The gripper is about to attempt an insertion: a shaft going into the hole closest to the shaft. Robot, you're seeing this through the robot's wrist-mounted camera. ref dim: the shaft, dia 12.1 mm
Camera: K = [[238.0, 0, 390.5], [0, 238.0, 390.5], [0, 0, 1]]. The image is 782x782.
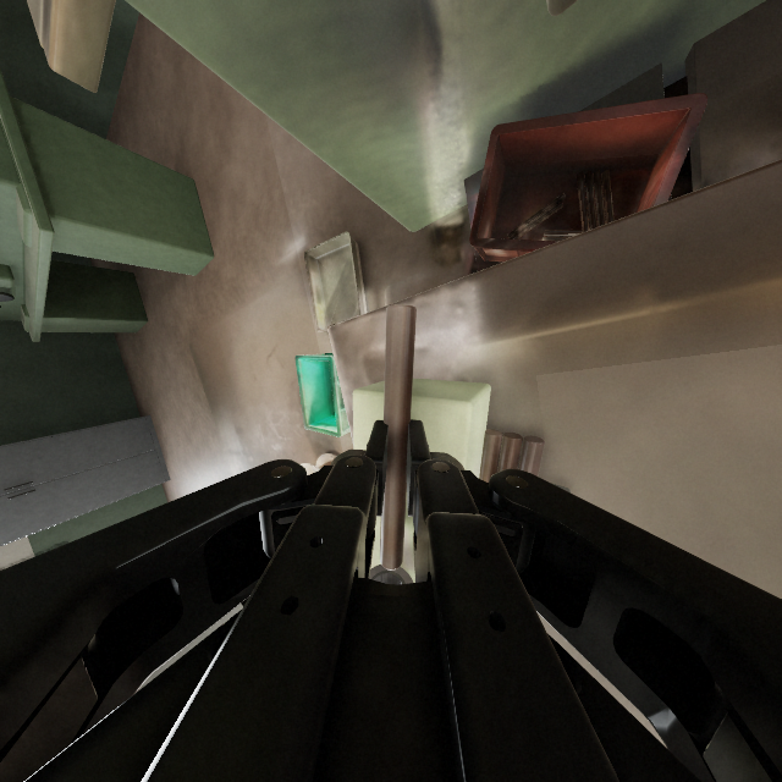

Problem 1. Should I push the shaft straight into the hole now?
Yes. It's lined up and straight, so push it straight in.
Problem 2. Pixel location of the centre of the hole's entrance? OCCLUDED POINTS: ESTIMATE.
x=387, y=589
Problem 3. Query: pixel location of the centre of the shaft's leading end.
x=391, y=560
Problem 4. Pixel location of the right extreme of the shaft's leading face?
x=403, y=560
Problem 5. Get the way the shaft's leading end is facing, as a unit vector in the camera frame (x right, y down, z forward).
[-0.03, 0.98, 0.22]
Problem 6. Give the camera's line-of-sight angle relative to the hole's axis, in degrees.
36
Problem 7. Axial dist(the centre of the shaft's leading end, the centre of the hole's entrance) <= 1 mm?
No
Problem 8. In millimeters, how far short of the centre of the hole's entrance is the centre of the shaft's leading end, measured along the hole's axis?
18.4 mm
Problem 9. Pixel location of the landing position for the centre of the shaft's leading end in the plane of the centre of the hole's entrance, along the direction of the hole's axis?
x=390, y=587
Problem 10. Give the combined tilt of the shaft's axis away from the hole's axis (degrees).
1
